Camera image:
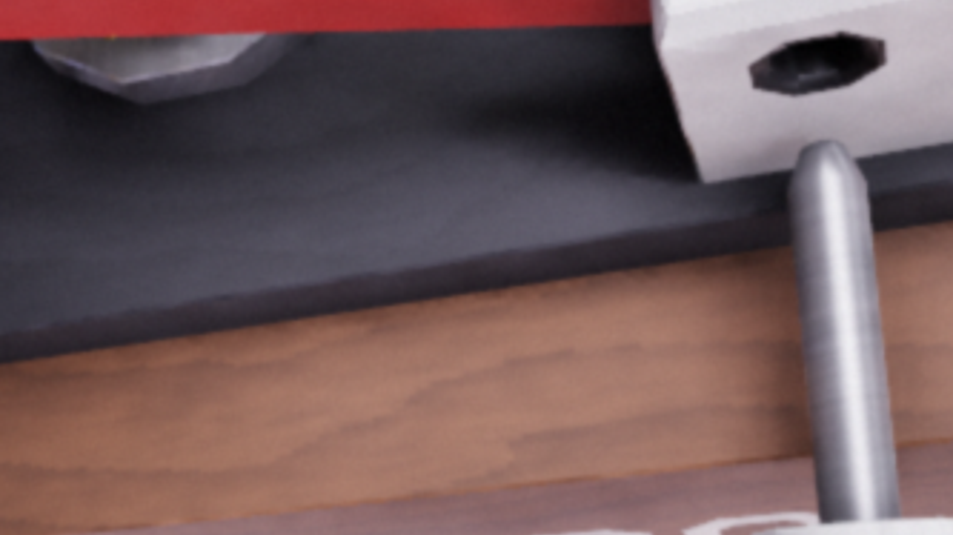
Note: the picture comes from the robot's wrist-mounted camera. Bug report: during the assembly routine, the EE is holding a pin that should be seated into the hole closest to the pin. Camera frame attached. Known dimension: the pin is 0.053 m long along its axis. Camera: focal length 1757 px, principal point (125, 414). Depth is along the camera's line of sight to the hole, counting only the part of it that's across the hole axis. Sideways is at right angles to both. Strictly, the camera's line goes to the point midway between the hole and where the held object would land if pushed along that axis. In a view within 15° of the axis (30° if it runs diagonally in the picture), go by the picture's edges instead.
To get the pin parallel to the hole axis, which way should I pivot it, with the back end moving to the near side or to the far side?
near side
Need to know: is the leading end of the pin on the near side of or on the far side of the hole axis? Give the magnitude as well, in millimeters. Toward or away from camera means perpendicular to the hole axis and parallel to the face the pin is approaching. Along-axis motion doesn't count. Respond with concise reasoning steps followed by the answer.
Leading end at (821, 144), hole at (816, 64)
Gap along the axis ≈ 1.2 mm
Pushed straight in, it lands at (819, 128)
Its miss has a component of 63.4 px to the far side
Scale that way ≈ 6.38 px/mm
Offset = 63.4 / 6.38 = 9.9 mm
Answer: 9.9 mm to the far side
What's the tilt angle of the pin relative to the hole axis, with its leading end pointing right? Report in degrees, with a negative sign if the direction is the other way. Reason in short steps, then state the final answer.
Leading end at (821, 144)
20 mm back along its center line: (851, 435)
If it were straight, that would be at (858, 426)
The difference has a component of 8.2 px left
At about 16.5 px/mm, that's 8.2 / 16.5 = 0.5 mm
Its back end leans asin(0.5 / 20) = 1° that way, so its leading end points right
Answer: 1
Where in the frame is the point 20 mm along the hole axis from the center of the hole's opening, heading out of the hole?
(856, 365)
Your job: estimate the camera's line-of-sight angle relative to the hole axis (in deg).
64
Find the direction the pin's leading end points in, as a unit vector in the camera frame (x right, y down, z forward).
[-0.04, -0.99, 0.15]
